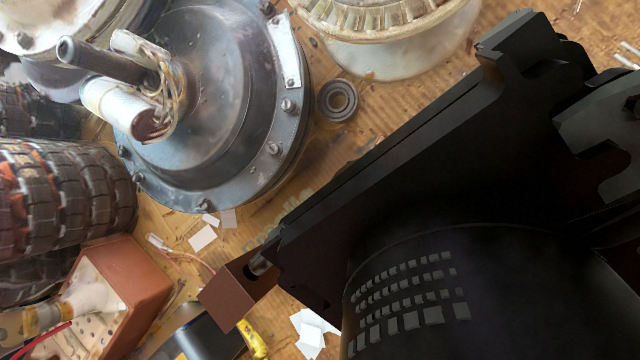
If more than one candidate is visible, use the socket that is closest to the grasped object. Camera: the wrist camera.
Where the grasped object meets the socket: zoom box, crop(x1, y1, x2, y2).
crop(210, 220, 310, 320)
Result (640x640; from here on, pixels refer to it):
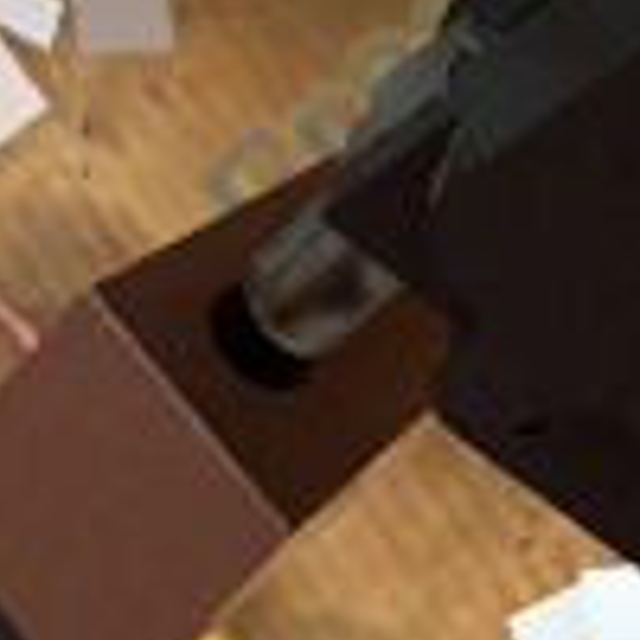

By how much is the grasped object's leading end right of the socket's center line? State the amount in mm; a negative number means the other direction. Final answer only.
0.0

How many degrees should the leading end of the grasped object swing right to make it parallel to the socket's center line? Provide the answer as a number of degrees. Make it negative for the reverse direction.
4

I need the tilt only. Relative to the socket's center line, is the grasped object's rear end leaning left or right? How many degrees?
right, 4 degrees
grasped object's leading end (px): [283, 314]
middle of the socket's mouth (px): [264, 335]
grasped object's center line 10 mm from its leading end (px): [337, 263]
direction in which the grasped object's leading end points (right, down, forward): [-0.69, 0.67, 0.26]
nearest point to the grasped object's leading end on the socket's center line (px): [281, 315]
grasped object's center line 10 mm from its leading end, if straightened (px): [333, 259]
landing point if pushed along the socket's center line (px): [265, 333]
